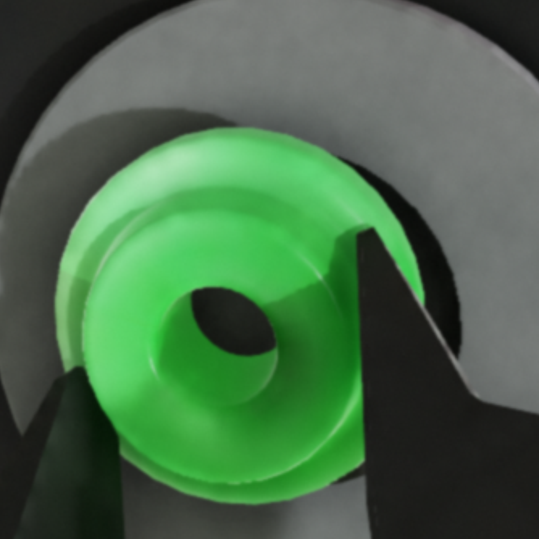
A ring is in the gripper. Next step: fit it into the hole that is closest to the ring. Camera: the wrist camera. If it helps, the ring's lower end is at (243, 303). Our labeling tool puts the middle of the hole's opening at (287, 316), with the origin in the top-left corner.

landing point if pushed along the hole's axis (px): (278, 270)
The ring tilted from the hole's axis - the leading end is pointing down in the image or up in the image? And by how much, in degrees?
up, 3 degrees
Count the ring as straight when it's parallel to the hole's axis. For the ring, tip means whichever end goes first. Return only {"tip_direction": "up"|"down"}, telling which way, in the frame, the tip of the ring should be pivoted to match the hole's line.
{"tip_direction": "down"}
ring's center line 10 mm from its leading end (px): (221, 338)
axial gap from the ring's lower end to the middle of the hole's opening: 14 mm
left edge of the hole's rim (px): (127, 304)
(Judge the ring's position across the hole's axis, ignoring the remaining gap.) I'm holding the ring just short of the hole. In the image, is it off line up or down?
up
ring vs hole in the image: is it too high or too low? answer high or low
high
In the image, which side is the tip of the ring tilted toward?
Left
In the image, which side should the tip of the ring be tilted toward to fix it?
Right
